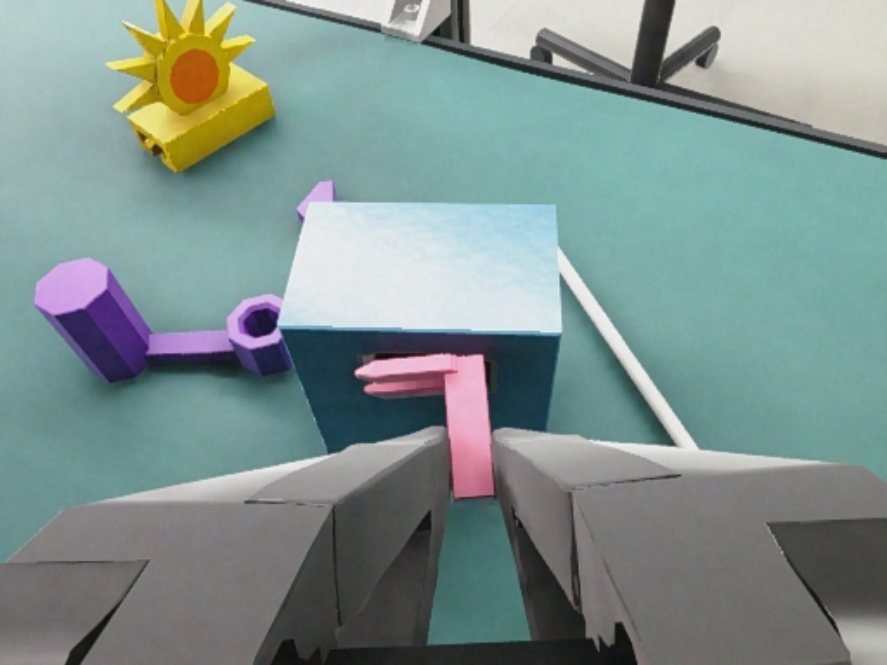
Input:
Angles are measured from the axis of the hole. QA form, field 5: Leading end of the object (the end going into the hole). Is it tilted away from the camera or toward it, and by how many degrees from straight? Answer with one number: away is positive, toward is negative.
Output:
-12°
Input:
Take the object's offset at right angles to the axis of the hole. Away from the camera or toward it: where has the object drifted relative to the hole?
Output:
Toward it
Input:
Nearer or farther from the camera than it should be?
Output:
nearer
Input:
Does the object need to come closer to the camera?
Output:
No.
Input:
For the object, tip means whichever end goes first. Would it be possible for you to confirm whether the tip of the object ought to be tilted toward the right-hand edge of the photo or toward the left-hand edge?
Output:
It ought to be tilted toward the right-hand edge.
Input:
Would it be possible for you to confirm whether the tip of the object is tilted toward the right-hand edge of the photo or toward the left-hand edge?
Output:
It is tilted toward the left-hand edge.
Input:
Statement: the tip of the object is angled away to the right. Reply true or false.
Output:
false
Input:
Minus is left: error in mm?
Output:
-1.4 mm
